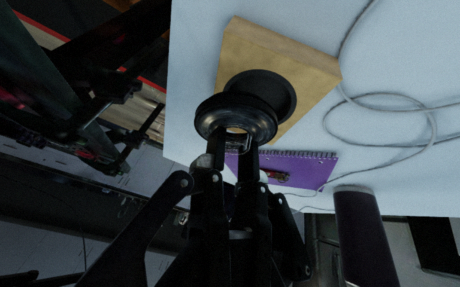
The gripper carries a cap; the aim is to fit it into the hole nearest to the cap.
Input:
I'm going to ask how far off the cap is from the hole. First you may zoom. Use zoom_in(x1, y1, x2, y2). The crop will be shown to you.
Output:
zoom_in(140, 0, 350, 210)
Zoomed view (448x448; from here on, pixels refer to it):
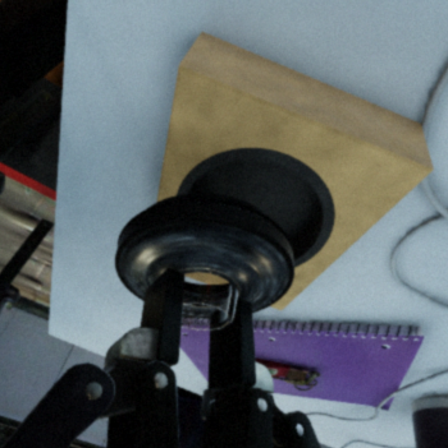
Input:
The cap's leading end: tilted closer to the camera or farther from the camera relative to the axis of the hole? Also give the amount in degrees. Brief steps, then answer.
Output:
If it were straight, the cap would be seen about 49° from end-on
It's seen about 52° from end-on
Its tail end leans 52 - 49 = 3° farther from the camera, so its leading end points closer to the camera
Final answer: Closer, 3 deg
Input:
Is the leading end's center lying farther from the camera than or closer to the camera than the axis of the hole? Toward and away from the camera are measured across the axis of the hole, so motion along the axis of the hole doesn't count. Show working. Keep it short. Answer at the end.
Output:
Leading end at [205, 252], hole at [249, 224]
Gap along the axis ≈ 42.7 mm
Pushed straight in, it lands at [223, 195]
Its miss has a component of 22.3 px closer to the camera
Scale that way ≈ 1.46 px/mm
Offset = 22.3 / 1.46 = 15.3 mm
Final answer: Closer
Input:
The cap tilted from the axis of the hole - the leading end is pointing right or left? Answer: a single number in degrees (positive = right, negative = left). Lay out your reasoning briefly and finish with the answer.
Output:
Leading end at [205, 252]
30 mm back along its center line: [199, 310]
If it were straight, that would be at [188, 305]
The difference has a component of 12.1 px right
At about 2.41 px/mm, that's 12.1 / 2.41 = 5.0 mm
Its tail end leans asin(5.0 / 30) = 10° that way, so its leading end points left
Final answer: -10
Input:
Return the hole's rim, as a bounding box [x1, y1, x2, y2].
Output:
[183, 159, 323, 269]
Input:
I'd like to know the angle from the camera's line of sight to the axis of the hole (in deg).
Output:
42 deg
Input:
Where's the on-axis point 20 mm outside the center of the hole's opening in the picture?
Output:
[243, 249]
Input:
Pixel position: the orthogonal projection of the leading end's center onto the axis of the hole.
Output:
[235, 281]
